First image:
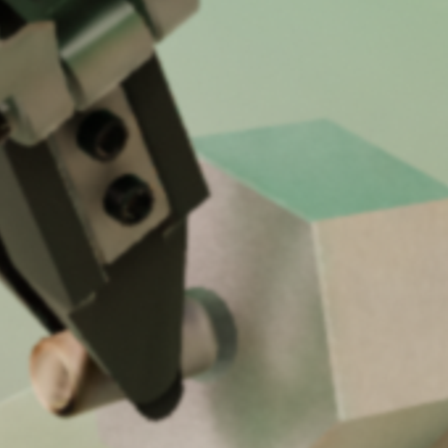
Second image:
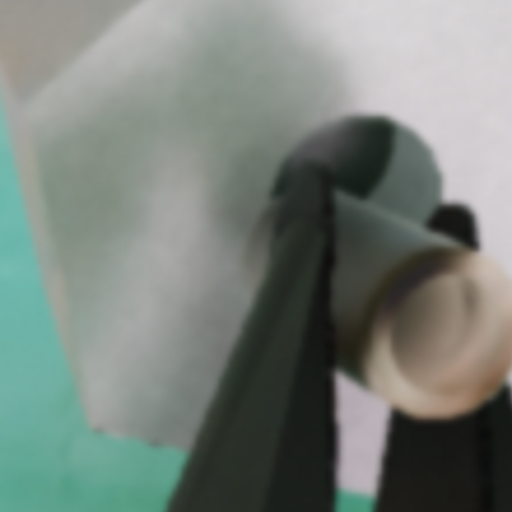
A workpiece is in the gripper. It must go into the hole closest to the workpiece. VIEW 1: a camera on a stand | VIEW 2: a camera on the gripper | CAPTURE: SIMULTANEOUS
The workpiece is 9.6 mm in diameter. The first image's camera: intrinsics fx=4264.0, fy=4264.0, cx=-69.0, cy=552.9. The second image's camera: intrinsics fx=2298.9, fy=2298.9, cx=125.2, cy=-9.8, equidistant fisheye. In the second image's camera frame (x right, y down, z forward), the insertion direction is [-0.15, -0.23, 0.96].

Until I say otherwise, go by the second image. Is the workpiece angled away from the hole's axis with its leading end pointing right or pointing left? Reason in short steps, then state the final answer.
Leading end at (309, 261)
20 mm back along its center line: (444, 333)
If it were straight, that would be at (392, 389)
The difference has a component of 52.3 px right
At about 17.96 px/mm, that's 52.3 / 17.96 = 2.9 mm
Its tail end leans asin(2.9 / 20) = 8° that way, so its leading end points left
Answer: left

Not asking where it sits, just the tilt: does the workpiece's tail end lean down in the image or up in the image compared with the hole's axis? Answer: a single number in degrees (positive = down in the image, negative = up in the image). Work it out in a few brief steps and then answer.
Leading end at (309, 261)
20 mm back along its center line: (444, 333)
If it were straight, that would be at (392, 389)
The difference has a component of 48.6 px up in the image
At about 17.12 px/mm, that's 48.6 / 17.12 = 2.8 mm
Its tail end leans asin(2.8 / 20) = 8° that way, so its leading end points down in the image
Answer: -8

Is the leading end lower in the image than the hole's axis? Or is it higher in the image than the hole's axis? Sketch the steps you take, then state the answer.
Leading end at (309, 261), hole at (357, 200)
Gap along the axis ≈ 6.4 mm
Pushed straight in, it lands at (286, 226)
Its miss has a component of 22.9 px down in the image
Scale that way ≈ 14.66 px/mm
Offset = 22.9 / 14.66 = 1.6 mm
Answer: lower
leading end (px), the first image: (193, 333)
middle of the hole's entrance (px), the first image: (201, 335)
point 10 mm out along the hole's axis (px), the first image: (143, 346)
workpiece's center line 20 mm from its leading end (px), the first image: (56, 377)
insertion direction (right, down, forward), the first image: [0.73, -0.16, 0.67]
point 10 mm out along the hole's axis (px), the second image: (398, 252)
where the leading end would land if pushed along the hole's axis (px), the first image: (230, 326)

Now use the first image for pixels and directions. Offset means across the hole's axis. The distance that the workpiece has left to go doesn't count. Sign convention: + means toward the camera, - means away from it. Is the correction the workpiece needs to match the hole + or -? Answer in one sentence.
The correction is -.

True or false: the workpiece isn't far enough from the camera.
True

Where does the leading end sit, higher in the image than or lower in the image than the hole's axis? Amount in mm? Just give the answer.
higher, 0.3 mm
